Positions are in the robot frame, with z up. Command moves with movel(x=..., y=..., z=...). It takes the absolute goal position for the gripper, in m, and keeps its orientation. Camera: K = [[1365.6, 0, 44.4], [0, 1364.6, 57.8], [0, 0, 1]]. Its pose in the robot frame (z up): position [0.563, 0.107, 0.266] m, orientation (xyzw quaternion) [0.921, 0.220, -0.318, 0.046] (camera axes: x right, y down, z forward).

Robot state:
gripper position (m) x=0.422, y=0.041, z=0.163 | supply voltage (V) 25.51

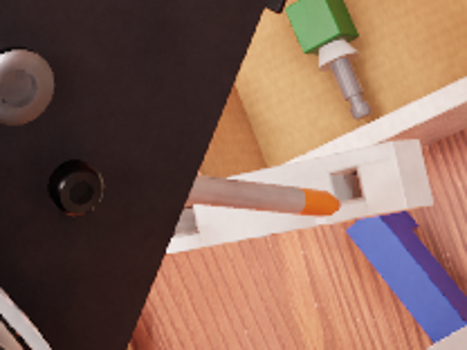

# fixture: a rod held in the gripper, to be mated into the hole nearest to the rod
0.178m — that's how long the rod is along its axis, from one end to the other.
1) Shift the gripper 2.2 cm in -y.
movel(x=0.422, y=0.019, z=0.163)
